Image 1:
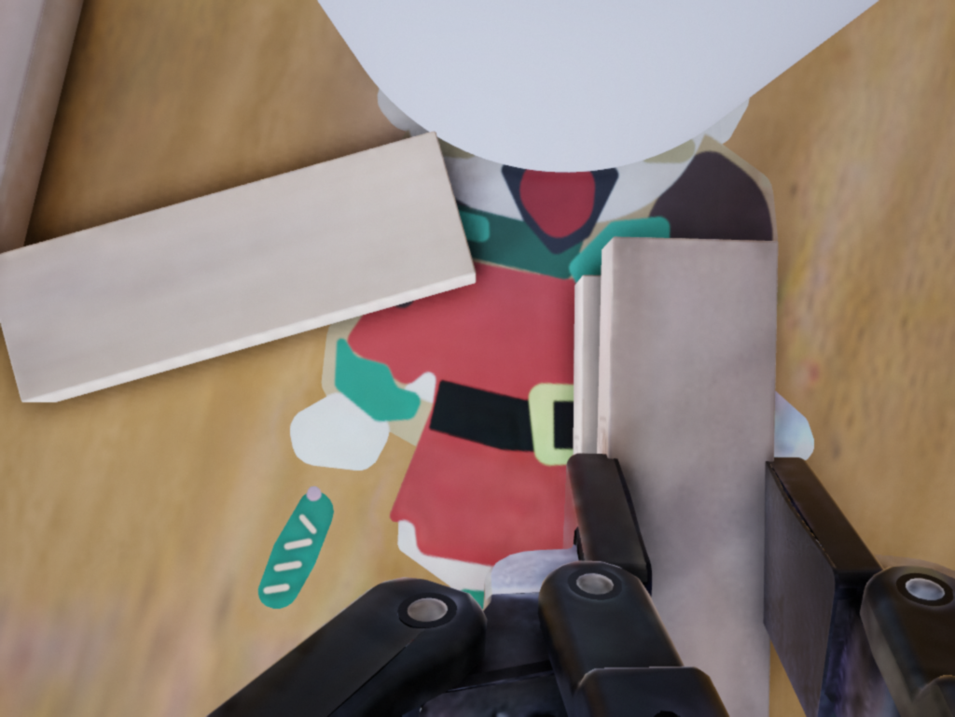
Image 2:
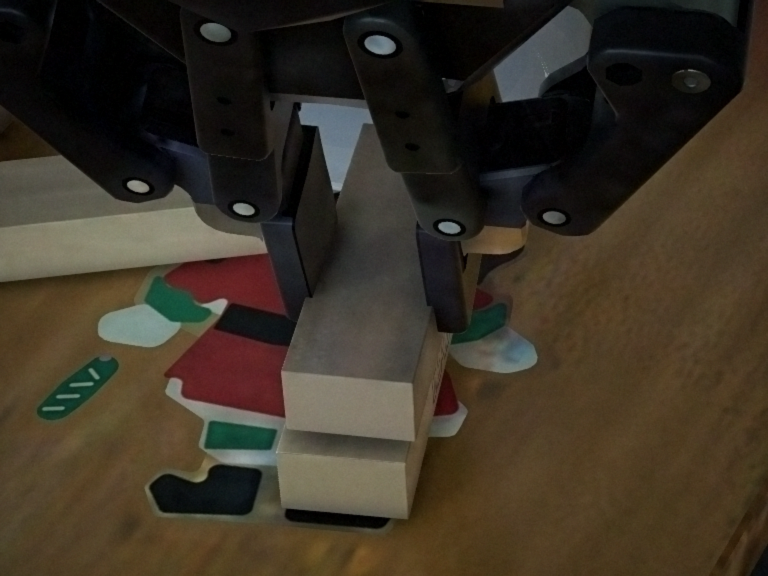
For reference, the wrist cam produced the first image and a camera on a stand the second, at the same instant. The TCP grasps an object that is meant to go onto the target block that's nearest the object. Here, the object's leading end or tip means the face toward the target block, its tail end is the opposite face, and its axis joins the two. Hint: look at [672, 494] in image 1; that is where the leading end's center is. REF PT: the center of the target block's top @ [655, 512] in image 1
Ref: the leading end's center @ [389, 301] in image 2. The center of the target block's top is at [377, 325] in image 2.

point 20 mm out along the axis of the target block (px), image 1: [678, 525]
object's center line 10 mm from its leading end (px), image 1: [684, 500]
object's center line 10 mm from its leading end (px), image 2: [387, 261]
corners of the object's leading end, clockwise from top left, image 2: [366, 178], [481, 187], [415, 442], [286, 430]
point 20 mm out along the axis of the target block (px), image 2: [371, 243]
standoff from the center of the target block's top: 3.6 mm
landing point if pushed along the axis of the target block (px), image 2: [390, 315]
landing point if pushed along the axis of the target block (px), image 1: [668, 492]

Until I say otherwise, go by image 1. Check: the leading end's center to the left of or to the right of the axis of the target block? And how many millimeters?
2.1 mm right

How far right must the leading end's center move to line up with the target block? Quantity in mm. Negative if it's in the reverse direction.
-2.1

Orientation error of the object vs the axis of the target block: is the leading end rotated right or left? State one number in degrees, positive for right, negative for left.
0

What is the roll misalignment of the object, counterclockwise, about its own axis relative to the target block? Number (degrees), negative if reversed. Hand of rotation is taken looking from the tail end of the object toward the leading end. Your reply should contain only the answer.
-1

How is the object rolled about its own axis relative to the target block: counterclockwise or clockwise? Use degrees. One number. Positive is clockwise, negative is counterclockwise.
1

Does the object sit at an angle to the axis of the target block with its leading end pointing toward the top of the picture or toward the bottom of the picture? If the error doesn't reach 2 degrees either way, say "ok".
ok

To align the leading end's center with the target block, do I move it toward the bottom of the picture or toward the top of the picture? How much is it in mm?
3.2 mm down

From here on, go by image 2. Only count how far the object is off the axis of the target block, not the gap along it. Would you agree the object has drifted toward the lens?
No

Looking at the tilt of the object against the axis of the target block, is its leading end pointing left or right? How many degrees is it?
0 degrees
